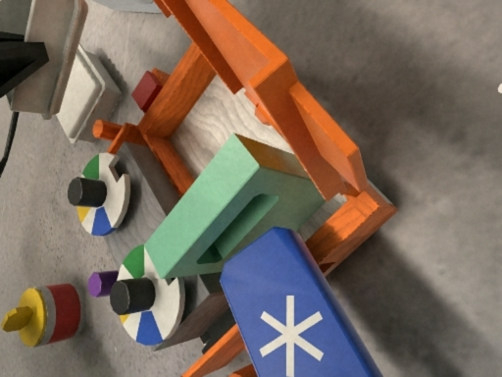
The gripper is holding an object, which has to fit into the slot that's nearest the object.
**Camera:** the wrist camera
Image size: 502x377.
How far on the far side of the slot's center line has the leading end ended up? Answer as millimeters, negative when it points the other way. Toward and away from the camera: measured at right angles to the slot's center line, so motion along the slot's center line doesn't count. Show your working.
Leading end at [253, 246], slot at [237, 230]
Gap along the axis ≈ 7.5 mm
Pushed straight in, it lands at [245, 233]
Its miss has a component of 7.0 px away from the camera
Scale that way ≈ 0.89 px/mm
Offset = 7.0 / 0.89 = 7.9 mm
Answer: 7.9

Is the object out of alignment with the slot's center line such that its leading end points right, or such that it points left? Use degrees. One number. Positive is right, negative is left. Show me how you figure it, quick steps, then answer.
Leading end at [253, 246]
50 mm back along its center line: [307, 355]
If it were straight, that would be at [322, 347]
The difference has a component of 17.1 px left
At about 2.65 px/mm, that's 17.1 / 2.65 = 6.5 mm
Its back end leans asin(6.5 / 50) = 7° that way, so its leading end points right
Answer: 7

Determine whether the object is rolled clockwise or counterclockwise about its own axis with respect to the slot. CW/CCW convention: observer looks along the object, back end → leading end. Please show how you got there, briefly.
Across its leading end, its midline runs from [227, 265] to [281, 226]
Matched to the slot, that would run from [232, 266] to [277, 225]
So it's rolled about 12° clockwise
Answer: Clockwise

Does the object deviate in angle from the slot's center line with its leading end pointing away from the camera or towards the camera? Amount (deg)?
Away, 6°

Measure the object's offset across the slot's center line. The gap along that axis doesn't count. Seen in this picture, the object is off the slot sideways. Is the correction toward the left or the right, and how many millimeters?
Toward the left, 2.2 mm

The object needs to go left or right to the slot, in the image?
Left
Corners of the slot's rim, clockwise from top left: [257, 192], [281, 196], [220, 262], [193, 264]
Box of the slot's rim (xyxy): [193, 192, 281, 264]
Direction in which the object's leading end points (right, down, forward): [-0.39, -0.72, 0.57]
